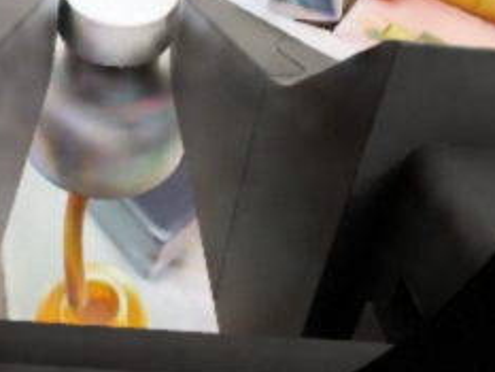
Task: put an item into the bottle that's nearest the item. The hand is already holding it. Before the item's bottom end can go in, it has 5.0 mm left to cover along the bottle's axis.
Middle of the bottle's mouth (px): [96, 302]
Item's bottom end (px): [76, 301]
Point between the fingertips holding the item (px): [108, 0]
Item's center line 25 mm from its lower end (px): [81, 262]
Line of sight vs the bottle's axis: 17.6°
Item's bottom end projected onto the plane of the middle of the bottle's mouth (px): [76, 306]
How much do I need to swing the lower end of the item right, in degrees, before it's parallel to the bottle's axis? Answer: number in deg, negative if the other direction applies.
-1.4
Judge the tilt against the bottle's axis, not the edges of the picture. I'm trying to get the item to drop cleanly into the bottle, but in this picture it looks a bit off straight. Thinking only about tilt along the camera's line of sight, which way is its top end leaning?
Away from the camera
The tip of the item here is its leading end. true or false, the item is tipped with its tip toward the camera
true
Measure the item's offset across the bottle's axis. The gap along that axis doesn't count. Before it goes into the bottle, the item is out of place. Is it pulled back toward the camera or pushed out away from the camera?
Pulled back
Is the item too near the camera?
Yes
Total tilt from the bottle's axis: 6.9°
